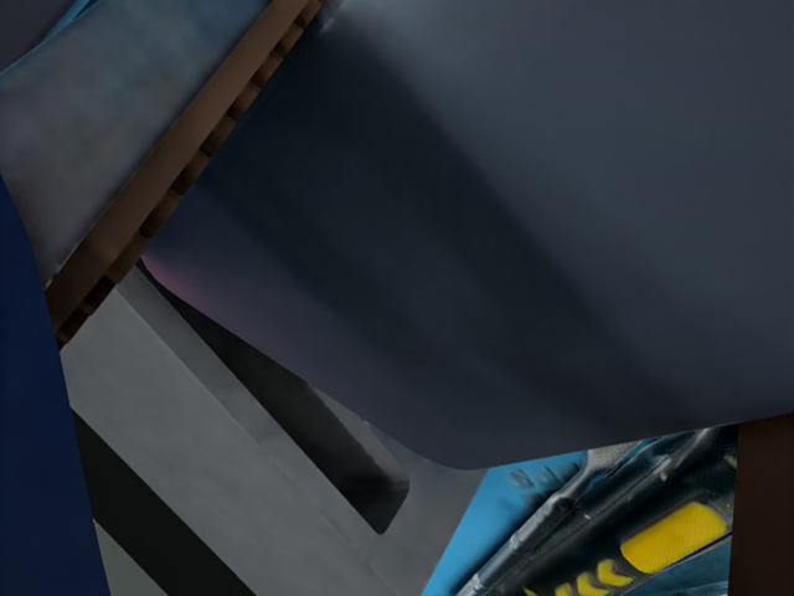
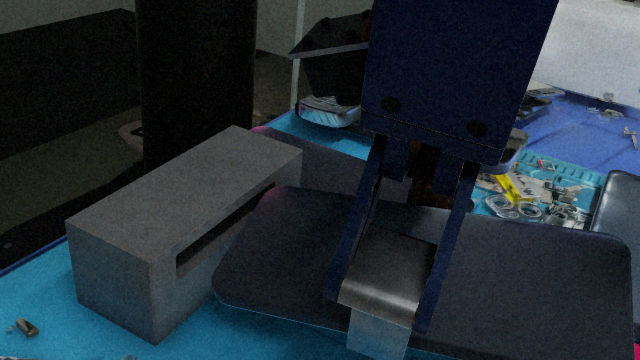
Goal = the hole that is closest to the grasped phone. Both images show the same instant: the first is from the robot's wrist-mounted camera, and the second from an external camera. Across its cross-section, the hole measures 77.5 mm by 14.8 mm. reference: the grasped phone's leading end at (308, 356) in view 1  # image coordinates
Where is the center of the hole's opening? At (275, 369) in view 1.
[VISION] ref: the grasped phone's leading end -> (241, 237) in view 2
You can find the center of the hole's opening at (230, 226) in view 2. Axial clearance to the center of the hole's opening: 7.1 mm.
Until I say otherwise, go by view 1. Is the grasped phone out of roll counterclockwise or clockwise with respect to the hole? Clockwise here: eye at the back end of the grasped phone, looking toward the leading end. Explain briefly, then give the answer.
Across its leading end, its midline runs from (164, 259) to (438, 443)
Matched to the hole, that would run from (186, 233) to (423, 470)
So it's rolled about 12° counterclockwise
So: counterclockwise
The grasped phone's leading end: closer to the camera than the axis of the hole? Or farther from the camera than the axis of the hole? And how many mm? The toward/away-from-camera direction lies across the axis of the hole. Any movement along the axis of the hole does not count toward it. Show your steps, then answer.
View 1: leading end at (308, 356), hole at (275, 369)
View 2: leading end at (241, 237), hole at (230, 226)
Let g be the gap along the axis, d the offset away from view 1's camera, and s the offset downward in view 1
s ≈ -0.3 mm
In view 1 it looks 6.6 mm out along the axis: 0.58 g + 0.81 d = 6.6
In view 2 it looks 6.8 mm out along the axis: 0.88 g + 0.14 d - 0.46 s = 6.8
Solving: g = 7.1 mm, d = 3.1 mm
So: farther, 3.1 mm
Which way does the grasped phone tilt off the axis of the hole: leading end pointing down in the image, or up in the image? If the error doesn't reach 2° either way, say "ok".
down
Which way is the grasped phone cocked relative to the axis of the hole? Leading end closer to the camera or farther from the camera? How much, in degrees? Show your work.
Leading end at (308, 356)
50 mm back along its center line: (453, 279)
If it were straight, that would be at (509, 283)
The difference has a component of 44.7 px closer to the camera
At about 4.55 px/mm, that's 44.7 / 4.55 = 9.8 mm
Its back end leans asin(9.8 / 50) = 11° that way, so its leading end points farther from the camera
So: farther, 11°
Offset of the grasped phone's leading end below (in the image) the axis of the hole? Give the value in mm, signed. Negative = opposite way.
-0.3
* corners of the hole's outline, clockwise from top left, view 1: (107, 234), (162, 188), (415, 482), (381, 538)
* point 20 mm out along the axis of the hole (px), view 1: (340, 346)
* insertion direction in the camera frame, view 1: [-0.65, 0.26, 0.71]
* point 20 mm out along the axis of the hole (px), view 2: (265, 241)
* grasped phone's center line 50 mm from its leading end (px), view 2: (339, 255)
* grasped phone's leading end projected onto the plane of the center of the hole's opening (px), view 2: (229, 232)
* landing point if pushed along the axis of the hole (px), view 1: (287, 363)
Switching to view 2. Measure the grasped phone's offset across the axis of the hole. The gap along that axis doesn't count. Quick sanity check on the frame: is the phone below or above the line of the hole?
Below
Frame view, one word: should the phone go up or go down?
up
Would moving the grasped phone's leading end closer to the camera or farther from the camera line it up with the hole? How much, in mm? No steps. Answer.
closer, 1.2 mm
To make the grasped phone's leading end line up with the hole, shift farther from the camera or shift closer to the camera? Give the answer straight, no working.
closer
